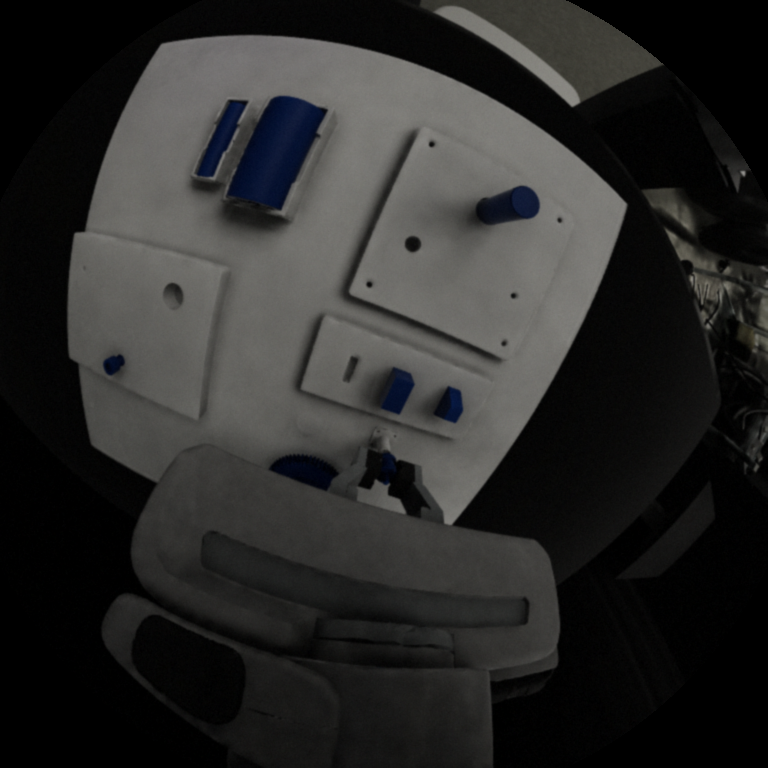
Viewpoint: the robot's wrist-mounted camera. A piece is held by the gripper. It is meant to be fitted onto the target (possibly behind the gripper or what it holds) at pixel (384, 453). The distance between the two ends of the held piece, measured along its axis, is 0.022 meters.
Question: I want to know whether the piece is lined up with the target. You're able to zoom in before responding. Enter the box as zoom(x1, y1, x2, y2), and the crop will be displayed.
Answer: zoom(340, 410, 440, 510)
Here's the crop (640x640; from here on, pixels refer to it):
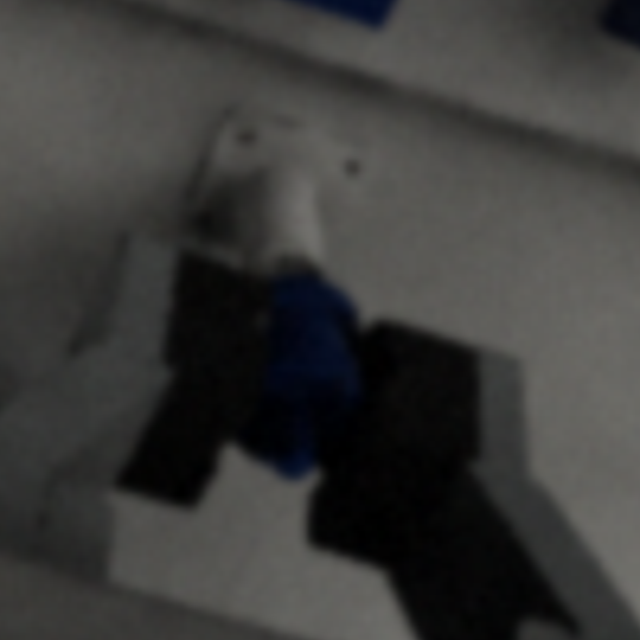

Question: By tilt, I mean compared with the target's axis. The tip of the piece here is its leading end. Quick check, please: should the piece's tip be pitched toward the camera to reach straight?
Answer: Yes

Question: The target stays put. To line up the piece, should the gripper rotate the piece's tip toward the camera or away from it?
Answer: Rotate the tip 4° toward the camera.

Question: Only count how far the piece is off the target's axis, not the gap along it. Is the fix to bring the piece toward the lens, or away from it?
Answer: Away from the lens, 2.1 mm.

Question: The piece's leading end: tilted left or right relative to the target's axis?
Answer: Right
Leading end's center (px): (291, 327)
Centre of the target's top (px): (283, 277)
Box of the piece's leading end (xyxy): [222, 270, 360, 382]
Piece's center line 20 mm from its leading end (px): (294, 456)
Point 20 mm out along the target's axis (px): (296, 405)
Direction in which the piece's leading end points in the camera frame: [-0.01, -0.35, 0.94]
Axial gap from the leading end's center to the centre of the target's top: 10.8 mm
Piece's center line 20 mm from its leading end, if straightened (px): (305, 467)
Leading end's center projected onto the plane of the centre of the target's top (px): (284, 261)
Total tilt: 5°
